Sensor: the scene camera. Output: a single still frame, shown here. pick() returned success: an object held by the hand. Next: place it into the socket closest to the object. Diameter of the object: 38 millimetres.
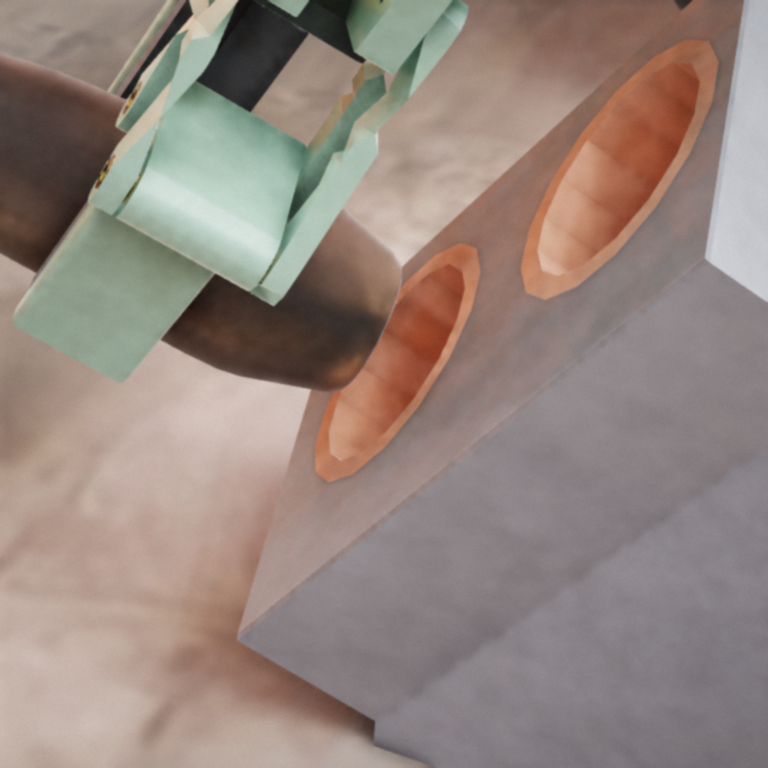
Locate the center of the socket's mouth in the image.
(395, 361)

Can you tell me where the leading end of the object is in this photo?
(372, 328)

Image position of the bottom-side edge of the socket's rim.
(333, 457)

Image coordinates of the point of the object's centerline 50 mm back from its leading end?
(128, 209)

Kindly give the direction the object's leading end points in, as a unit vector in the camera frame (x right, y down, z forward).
[0.88, 0.43, 0.20]

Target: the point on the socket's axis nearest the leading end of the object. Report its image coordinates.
(368, 344)

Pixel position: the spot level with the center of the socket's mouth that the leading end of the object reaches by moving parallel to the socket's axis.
(398, 345)

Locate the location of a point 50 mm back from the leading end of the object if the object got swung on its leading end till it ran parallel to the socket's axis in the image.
(147, 183)

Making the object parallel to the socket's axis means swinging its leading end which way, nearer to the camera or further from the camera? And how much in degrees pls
further, 5.7°

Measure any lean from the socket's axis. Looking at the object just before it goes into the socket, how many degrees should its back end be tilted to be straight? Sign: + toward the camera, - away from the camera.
+5.7°

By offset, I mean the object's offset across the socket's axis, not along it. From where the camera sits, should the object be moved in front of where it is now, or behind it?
in front

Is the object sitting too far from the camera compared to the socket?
Yes

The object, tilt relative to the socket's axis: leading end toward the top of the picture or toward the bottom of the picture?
up

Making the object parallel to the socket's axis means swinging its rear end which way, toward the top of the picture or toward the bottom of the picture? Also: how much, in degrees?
up, 6.7°
